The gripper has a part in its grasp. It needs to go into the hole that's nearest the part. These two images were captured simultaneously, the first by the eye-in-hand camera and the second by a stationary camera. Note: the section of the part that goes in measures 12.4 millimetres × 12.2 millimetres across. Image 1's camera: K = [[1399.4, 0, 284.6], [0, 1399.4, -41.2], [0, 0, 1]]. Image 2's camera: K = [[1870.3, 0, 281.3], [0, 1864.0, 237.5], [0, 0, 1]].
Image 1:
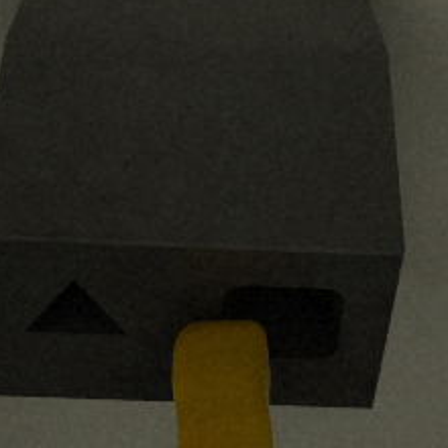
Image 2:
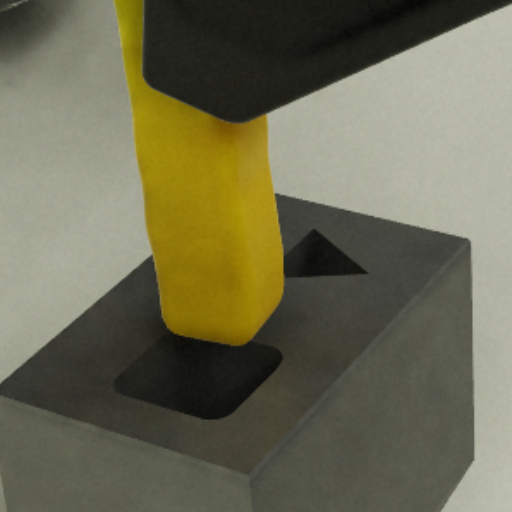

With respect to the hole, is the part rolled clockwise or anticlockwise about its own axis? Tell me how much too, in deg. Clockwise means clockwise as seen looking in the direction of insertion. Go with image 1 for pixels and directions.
Anticlockwise, 7°
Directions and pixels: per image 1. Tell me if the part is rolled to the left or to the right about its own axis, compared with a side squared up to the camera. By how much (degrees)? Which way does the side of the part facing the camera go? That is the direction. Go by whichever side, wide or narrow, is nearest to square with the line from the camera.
Left, 5°
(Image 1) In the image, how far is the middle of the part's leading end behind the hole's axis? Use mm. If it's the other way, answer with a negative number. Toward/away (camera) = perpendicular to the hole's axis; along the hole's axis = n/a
0.4
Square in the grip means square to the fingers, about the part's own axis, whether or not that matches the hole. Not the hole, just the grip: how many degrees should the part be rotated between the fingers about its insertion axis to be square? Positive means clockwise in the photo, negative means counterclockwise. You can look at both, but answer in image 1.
5°
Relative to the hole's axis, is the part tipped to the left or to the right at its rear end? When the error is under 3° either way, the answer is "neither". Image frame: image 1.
neither
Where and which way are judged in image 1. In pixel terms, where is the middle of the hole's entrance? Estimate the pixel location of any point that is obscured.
(281, 323)
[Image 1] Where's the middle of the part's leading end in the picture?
(224, 337)
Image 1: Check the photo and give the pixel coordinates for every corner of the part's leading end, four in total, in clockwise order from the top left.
(179, 315), (263, 311), (268, 359), (188, 363)
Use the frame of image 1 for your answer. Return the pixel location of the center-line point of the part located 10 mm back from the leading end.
(224, 408)
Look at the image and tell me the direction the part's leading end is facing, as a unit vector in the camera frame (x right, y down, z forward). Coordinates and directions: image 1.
[-0.02, -0.67, 0.74]
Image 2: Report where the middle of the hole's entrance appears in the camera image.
(199, 370)
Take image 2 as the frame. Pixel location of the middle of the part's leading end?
(225, 323)
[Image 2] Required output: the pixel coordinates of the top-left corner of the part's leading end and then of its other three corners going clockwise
(202, 292), (285, 306), (249, 356), (163, 340)
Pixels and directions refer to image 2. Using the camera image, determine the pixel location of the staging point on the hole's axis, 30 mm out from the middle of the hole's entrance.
(174, 140)
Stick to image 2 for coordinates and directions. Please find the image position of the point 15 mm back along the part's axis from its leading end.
(211, 214)
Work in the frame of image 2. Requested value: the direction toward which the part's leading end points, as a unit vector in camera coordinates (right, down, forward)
[0.08, 0.85, 0.52]
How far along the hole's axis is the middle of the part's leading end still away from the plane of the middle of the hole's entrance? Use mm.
1.9 mm
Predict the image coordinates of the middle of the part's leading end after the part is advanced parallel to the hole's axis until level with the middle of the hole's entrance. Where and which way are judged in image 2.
(226, 337)
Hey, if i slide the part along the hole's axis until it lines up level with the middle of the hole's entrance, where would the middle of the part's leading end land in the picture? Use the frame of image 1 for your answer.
(225, 325)
